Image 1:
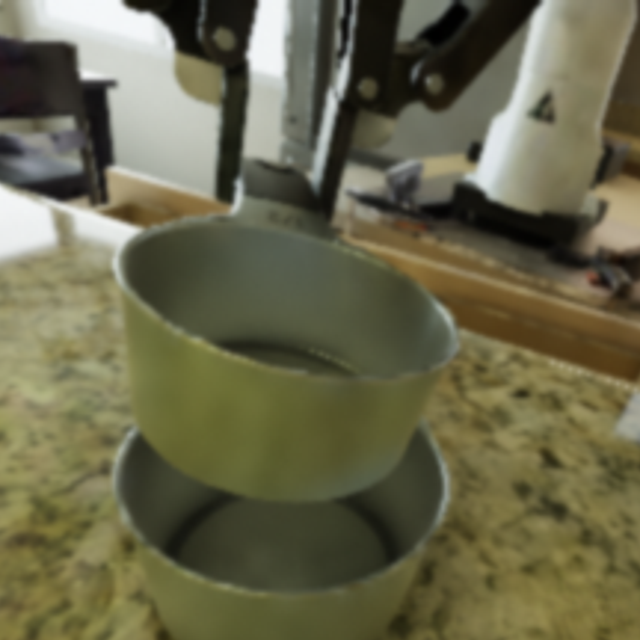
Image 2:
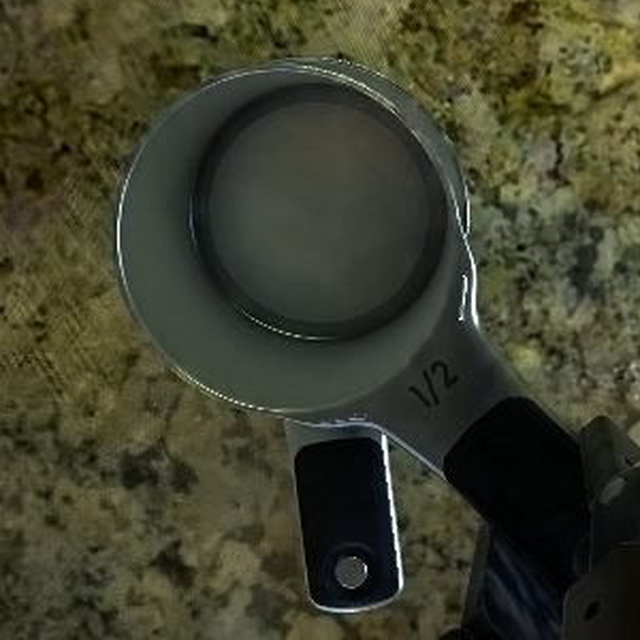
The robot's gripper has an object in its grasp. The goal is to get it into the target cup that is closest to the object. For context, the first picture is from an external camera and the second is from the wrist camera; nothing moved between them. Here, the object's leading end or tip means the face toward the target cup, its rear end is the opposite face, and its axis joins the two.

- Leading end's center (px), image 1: (279, 411)
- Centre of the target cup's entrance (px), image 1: (295, 459)
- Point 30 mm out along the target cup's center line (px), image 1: (302, 364)
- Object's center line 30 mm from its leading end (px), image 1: (301, 304)
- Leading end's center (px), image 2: (317, 212)
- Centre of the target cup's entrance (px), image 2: (309, 215)
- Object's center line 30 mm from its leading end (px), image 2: (287, 238)
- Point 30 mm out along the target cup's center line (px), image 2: (290, 230)
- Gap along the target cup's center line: 15.1 mm
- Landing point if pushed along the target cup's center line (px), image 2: (324, 207)
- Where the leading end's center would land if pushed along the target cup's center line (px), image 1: (277, 456)
